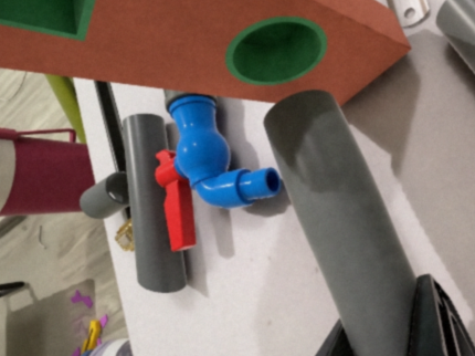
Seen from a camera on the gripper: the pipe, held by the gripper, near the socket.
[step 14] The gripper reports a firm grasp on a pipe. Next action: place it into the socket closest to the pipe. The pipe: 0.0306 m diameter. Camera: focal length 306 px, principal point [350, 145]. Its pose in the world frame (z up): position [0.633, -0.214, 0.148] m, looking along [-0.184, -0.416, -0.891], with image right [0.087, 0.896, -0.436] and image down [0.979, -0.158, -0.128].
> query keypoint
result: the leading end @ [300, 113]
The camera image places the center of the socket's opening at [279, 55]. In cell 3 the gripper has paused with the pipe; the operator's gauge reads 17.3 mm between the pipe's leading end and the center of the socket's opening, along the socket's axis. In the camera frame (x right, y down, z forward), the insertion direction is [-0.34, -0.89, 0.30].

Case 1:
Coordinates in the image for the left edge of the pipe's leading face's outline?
[264, 127]

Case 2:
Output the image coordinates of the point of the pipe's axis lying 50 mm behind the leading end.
[351, 232]

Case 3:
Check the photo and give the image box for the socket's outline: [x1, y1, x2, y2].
[233, 22, 320, 81]

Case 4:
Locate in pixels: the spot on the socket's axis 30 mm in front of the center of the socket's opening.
[303, 127]

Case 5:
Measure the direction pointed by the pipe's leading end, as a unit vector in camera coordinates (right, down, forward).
[-0.40, -0.85, 0.34]

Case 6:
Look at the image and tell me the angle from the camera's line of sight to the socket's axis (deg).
53°

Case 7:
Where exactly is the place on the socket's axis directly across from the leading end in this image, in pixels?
[292, 95]

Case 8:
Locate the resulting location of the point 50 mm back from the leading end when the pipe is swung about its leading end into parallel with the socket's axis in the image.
[342, 236]

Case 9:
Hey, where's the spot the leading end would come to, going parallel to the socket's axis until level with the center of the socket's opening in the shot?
[288, 77]

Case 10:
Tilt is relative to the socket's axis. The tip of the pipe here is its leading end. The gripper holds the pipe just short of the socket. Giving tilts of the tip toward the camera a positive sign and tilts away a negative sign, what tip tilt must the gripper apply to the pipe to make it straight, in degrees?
+3°

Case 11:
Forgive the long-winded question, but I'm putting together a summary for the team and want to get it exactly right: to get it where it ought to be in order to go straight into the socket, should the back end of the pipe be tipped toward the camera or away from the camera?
Away

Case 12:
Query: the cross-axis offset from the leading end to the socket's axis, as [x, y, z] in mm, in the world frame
[-2.0, 6.6, 13.9]

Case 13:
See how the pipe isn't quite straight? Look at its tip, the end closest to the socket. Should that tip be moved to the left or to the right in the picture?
Right

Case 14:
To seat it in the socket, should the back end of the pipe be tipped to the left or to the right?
left

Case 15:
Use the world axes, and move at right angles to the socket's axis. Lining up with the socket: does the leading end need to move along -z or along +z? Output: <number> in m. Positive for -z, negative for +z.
-0.0139

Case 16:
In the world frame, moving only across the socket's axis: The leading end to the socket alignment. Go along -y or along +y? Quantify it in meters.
+y, 0.0066 m

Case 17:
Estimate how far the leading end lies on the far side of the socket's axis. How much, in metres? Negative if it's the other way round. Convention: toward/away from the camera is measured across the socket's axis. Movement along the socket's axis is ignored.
0.0155

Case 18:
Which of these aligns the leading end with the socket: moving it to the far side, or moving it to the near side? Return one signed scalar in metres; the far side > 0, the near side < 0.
-0.0155

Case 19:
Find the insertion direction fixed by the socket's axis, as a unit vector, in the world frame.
[-0.96, -0.29, 0.00]
